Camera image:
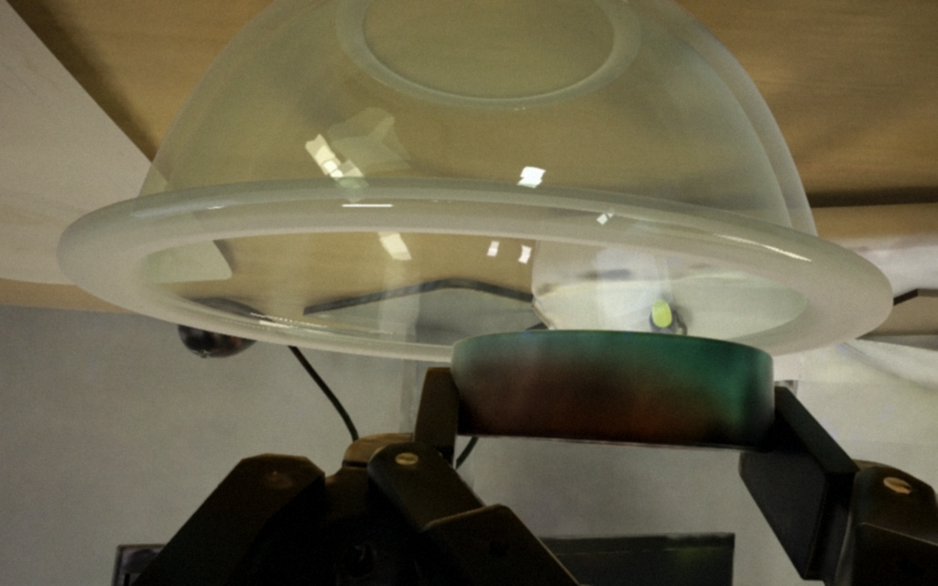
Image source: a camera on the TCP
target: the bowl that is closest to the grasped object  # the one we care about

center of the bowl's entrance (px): (470,326)
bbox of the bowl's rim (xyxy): [110, 234, 837, 365]
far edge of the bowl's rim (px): (488,363)
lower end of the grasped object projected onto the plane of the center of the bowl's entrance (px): (607,319)
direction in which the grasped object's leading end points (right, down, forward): [0.06, -0.98, 0.20]
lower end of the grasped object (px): (606,353)
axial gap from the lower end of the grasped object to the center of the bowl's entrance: 7.3 mm
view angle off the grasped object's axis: 83°
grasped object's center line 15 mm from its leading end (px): (604,424)
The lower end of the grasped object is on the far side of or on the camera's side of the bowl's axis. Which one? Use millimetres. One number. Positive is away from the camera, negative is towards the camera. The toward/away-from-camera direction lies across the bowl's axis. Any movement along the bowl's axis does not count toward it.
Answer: -18.7
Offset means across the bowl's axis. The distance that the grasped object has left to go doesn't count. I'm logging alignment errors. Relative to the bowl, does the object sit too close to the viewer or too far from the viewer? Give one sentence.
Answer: It sits too close to the viewer.
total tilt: 0°
